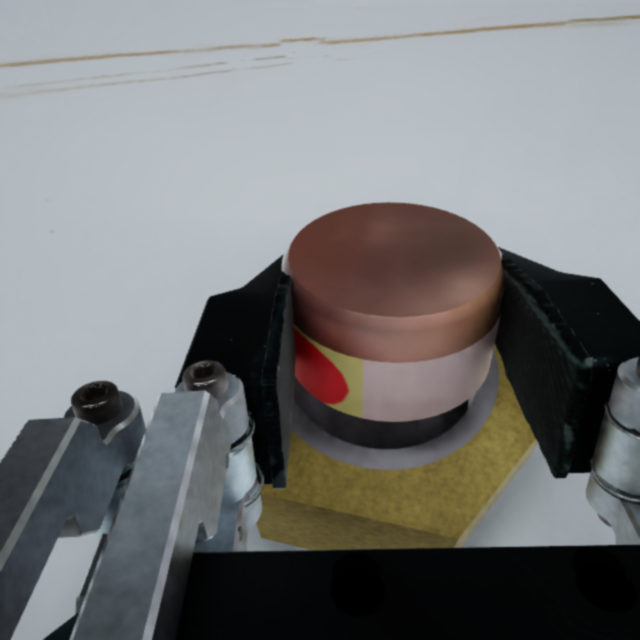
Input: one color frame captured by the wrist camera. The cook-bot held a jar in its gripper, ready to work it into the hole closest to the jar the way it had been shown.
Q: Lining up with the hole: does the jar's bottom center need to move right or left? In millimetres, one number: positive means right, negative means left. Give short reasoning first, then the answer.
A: Bottom at [387, 350], hole at [380, 359]
Gap along the axis ≈ 7.5 mm
Pushed straight in, it lands at [384, 368]
Its miss has a component of 5.1 px right
Scale that way ≈ 4.15 px/mm
Offset = 5.1 / 4.15 = 1.2 mm
=> -1.2
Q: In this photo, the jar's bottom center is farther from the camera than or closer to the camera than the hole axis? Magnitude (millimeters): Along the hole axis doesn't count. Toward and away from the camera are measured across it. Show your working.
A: Bottom at [387, 350], hole at [380, 359]
Gap along the axis ≈ 7.5 mm
Pushed straight in, it lands at [384, 368]
Its miss has a component of 7.7 px closer to the camera
Scale that way ≈ 3.43 px/mm
Offset = 7.7 / 3.43 = 2.2 mm
=> Closer, 2.2 mm
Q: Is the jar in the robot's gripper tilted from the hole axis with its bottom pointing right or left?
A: Right
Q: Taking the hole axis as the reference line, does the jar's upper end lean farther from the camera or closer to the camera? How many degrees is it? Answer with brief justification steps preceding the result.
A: Bottom at [387, 350]
20 mm back along its center line: [391, 278]
If it were straight, that would be at [394, 293]
The difference has a component of 15.7 px farther from the camera
At about 3.64 px/mm, that's 15.7 / 3.64 = 4.3 mm
Its upper end leans asin(4.3 / 20) = 12° that way, so its bottom points closer to the camera
=> Farther, 12°
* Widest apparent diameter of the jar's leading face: 197 px
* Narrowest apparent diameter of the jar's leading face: 132 px
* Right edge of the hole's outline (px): [478, 372]
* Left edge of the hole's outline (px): [286, 347]
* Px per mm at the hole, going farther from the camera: 3.4
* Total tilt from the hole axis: 13°
